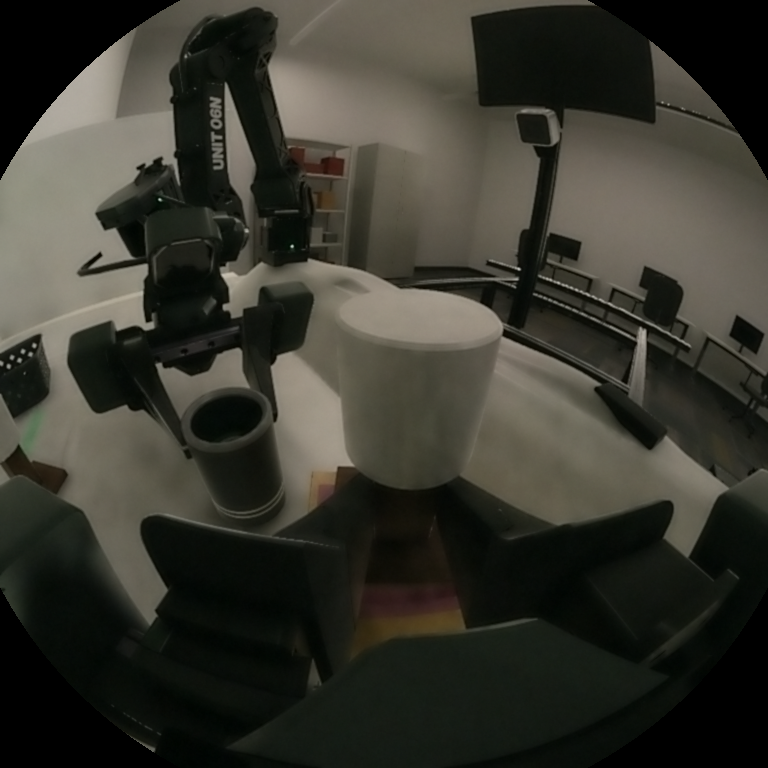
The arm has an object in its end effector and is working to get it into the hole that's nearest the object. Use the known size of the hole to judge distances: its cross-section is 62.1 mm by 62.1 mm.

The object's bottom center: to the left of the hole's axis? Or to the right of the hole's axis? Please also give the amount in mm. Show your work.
Bottom at [400, 527], hole at [392, 544]
Gap along the axis ≈ 18.3 mm
Pushed straight in, it lands at [394, 545]
Its miss has a component of 2.1 px to the right
Scale that way ≈ 2.05 px/mm
Offset = 2.1 / 2.05 = 1.0 mm
Final answer: right, 1.0 mm
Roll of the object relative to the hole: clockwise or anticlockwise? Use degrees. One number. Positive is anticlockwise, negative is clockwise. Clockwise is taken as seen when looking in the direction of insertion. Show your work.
Across its bottom, its midline runs from [332, 525] to [466, 524]
Matched to the hole, that would run from [331, 530] to [464, 519]
So it's rolled about 5° clockwise
Final answer: -5
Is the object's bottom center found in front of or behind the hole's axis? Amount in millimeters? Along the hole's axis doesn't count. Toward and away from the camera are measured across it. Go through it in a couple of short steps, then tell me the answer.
Bottom at [400, 527], hole at [392, 544]
Gap along the axis ≈ 18.3 mm
Pushed straight in, it lands at [394, 545]
Its miss has a component of 0.7 px toward the viewer
Scale that way ≈ 1.74 px/mm
Offset = 0.7 / 1.74 = 0.4 mm
Final answer: in front, 0.4 mm
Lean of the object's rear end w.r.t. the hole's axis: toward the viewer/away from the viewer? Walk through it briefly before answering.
If it were straight, the object would be seen about 32° from end-on
It's seen about 30° from end-on
Its rear end leans 32 - 30 = 2° toward the viewer, so its bottom points away from the viewer
Final answer: toward
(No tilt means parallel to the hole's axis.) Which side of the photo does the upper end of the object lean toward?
The left.
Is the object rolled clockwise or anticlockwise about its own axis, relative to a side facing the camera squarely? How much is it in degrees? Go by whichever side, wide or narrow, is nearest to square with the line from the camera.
anticlockwise, 8°
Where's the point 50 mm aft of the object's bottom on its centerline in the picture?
[408, 449]
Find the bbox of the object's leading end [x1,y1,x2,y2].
[324, 474, 477, 587]
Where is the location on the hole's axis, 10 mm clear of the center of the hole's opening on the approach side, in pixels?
[395, 534]
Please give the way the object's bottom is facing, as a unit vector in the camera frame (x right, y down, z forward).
[-0.02, 0.84, 0.54]
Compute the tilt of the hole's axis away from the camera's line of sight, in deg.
28°
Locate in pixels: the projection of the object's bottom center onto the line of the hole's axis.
[397, 525]
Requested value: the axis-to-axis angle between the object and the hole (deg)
5°
